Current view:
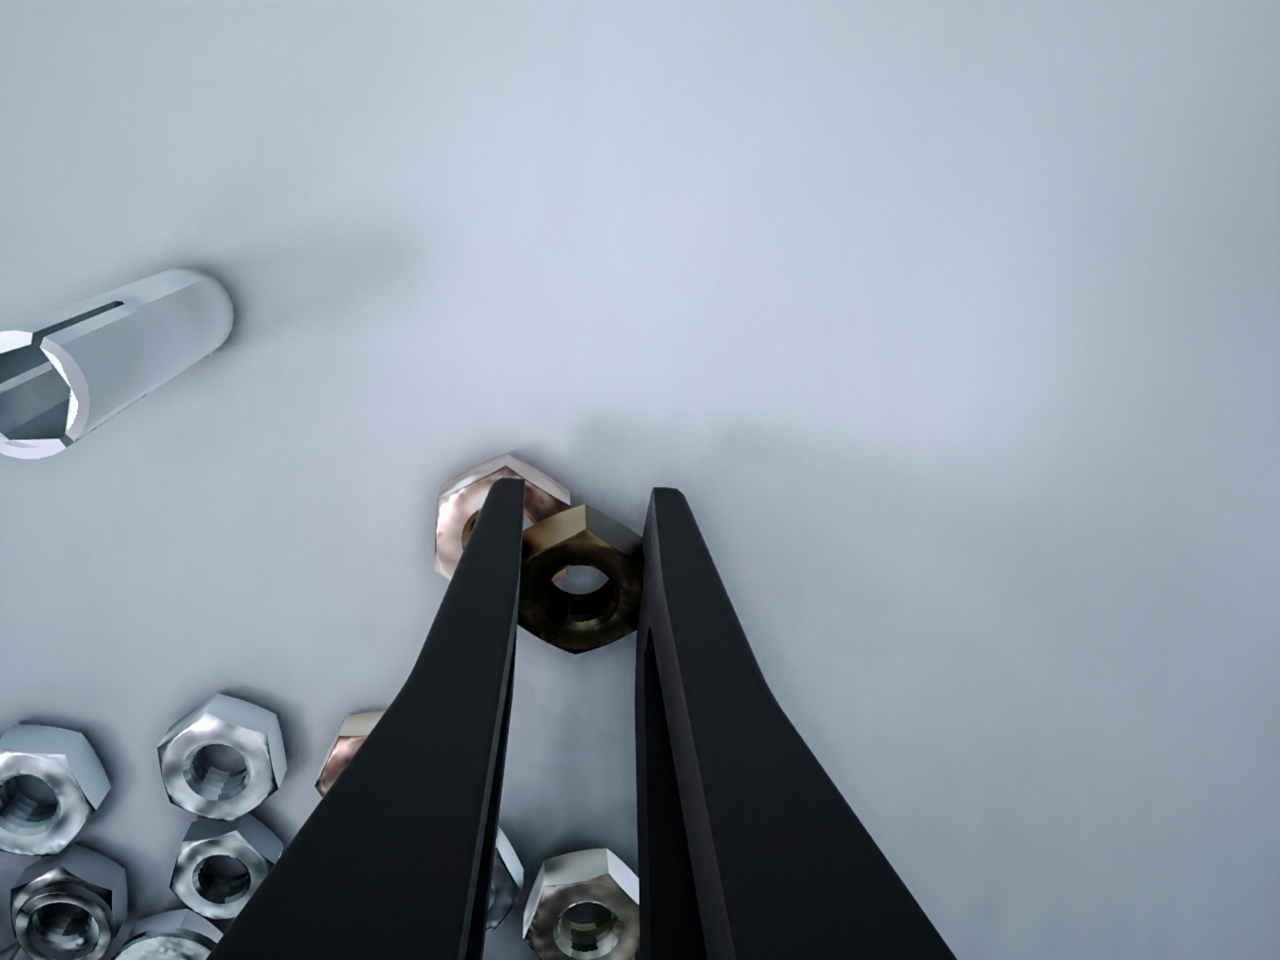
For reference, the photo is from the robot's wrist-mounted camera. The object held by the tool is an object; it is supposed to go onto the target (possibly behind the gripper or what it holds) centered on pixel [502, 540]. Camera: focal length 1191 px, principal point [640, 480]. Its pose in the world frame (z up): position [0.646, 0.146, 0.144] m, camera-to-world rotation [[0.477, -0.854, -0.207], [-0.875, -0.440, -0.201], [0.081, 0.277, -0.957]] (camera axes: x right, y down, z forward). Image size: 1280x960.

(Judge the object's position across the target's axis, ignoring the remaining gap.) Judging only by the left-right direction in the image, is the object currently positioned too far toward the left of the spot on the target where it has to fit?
No
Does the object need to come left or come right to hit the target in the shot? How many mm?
Left, 9.2 mm
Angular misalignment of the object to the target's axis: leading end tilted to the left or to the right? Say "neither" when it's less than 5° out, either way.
neither
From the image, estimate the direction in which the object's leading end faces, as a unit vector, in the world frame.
[0.19, 0.07, -0.98]
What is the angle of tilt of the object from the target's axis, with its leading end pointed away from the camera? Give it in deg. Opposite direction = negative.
-12
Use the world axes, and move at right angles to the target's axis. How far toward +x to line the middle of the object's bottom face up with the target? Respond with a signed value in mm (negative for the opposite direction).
-2.4
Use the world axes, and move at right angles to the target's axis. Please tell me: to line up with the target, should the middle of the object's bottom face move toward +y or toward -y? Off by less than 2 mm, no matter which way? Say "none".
+y
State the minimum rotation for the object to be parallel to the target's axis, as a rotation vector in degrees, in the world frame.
[-4, 11, 0]
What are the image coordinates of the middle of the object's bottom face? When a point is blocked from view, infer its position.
[579, 563]
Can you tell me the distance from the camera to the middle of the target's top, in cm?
14.4 cm
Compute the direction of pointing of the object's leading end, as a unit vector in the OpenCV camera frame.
[-0.05, -0.46, 0.88]
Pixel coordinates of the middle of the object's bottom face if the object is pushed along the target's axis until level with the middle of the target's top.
[579, 556]
